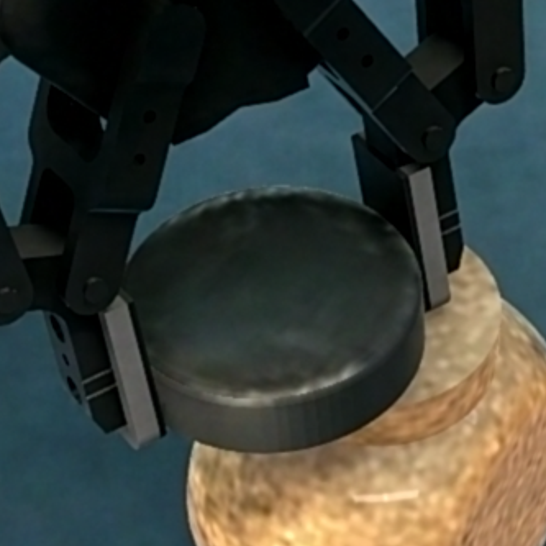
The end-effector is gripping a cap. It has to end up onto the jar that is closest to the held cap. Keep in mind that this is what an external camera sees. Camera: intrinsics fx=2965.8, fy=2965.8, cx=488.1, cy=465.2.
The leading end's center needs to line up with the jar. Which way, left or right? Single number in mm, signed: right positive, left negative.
23

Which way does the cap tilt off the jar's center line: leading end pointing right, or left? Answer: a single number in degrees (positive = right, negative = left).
1

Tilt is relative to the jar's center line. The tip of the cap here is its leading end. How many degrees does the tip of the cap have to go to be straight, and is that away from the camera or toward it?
4°, away from the camera

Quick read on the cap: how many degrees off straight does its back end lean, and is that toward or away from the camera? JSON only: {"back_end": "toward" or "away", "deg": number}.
{"back_end": "away", "deg": 4}

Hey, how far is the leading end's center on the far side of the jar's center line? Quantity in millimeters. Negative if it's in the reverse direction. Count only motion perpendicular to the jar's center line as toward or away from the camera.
-11

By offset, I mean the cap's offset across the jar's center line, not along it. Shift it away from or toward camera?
Away

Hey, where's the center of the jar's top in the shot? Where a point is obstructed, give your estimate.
(377, 311)

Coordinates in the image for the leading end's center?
(274, 342)

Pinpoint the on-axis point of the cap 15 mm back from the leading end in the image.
(268, 292)

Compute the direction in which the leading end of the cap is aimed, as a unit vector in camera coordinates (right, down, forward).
[0.03, 0.67, 0.74]

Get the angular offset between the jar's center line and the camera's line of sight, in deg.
41°

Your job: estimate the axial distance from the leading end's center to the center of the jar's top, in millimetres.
5 mm

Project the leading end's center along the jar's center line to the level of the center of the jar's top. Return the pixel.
(275, 356)
